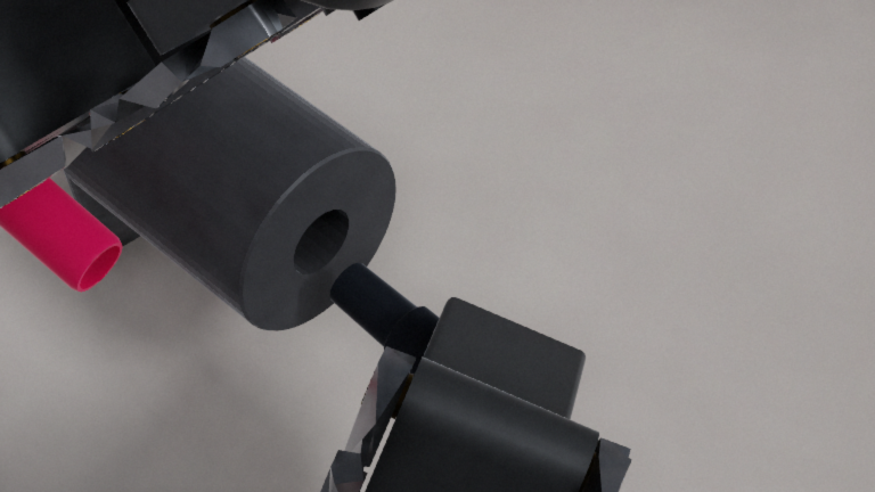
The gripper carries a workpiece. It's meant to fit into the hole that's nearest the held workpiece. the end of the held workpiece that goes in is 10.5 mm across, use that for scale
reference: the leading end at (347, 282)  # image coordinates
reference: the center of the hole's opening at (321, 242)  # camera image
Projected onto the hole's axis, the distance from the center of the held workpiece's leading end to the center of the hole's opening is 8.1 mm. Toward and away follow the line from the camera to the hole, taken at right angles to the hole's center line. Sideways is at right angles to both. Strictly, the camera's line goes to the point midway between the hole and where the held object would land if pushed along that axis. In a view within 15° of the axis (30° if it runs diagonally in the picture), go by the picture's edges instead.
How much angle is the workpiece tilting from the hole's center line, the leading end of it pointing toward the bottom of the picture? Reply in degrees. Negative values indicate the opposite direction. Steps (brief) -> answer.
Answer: Leading end at (347, 282)
10 mm back along its center line: (389, 317)
If it were straight, that would be at (389, 314)
The difference has a component of 2.7 px toward the bottom of the picture
At about 6.12 px/mm, that's 2.7 / 6.12 = 0.4 mm
Its rear end leans asin(0.4 / 10) = 2° that way, so its leading end points toward the top of the picture
=> -2
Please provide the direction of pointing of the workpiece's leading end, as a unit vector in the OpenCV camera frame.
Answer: [-0.71, -0.57, 0.41]
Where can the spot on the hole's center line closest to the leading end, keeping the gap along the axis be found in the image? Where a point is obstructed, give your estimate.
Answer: (355, 267)
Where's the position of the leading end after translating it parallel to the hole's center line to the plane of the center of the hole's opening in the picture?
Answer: (313, 256)
